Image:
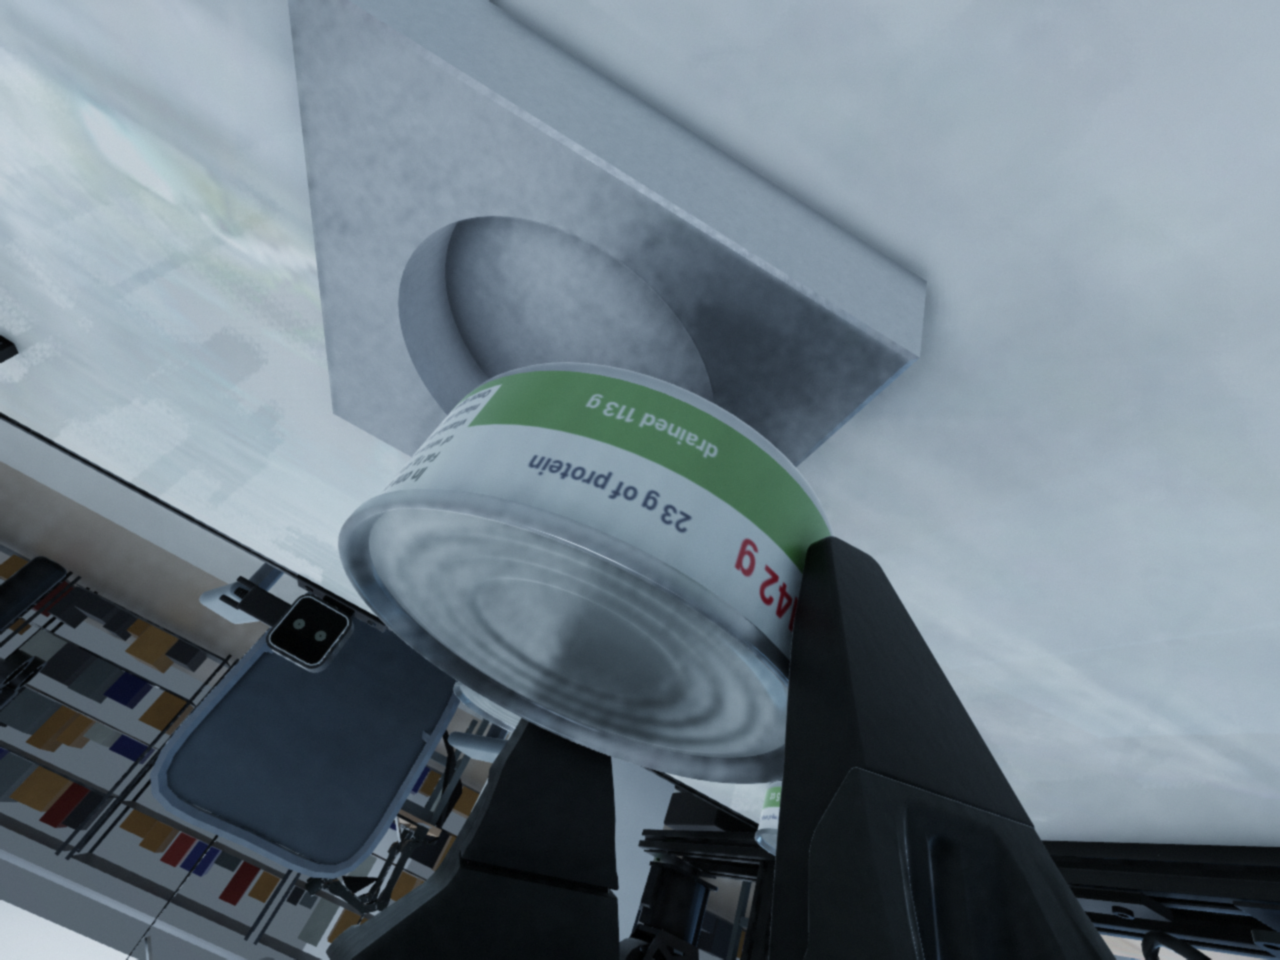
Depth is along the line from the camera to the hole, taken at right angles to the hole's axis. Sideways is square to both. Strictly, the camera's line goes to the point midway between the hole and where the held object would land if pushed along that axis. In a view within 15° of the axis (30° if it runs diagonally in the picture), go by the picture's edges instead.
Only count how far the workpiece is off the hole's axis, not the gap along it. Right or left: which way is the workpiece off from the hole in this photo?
It's off to the right.
